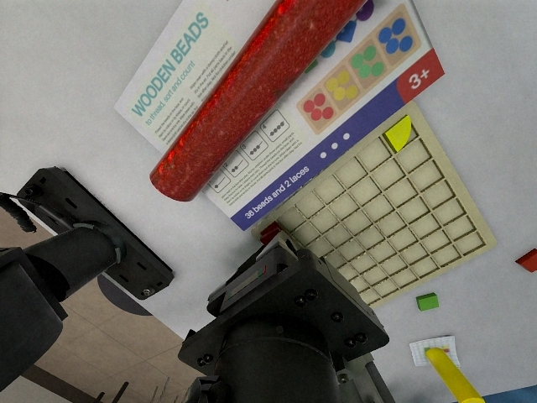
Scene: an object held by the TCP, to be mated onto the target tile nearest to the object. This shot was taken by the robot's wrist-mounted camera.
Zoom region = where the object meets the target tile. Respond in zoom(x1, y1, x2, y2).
zoom(220, 180, 320, 280)
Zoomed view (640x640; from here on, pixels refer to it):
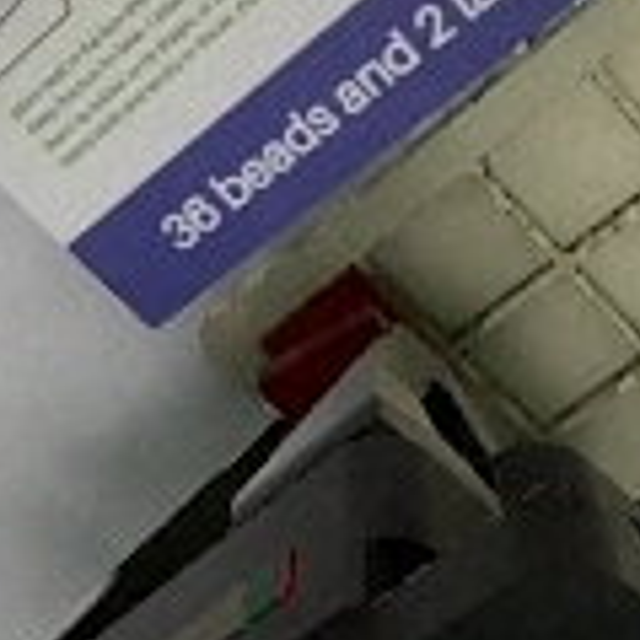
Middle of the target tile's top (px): (349, 352)
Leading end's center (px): (354, 384)
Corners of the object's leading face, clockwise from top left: (257, 368), (372, 300), (451, 400), (337, 463)
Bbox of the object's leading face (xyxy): [257, 300, 451, 463]
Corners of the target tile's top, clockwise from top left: (258, 349), (351, 270), (440, 355), (347, 428)
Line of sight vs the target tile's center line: 31.4°
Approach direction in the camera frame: [0.04, -0.33, 0.94]
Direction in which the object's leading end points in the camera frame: [0.04, -0.36, 0.93]
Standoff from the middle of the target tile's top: 18 mm
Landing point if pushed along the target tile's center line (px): (354, 334)
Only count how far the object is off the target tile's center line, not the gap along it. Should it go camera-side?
No.
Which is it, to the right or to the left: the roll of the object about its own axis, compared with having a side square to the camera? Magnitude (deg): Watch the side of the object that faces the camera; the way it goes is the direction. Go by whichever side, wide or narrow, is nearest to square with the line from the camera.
Left, 35.2°
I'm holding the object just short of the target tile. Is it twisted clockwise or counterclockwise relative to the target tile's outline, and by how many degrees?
Clockwise, 8.7 degrees.
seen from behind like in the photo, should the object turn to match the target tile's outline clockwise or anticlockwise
anticlockwise
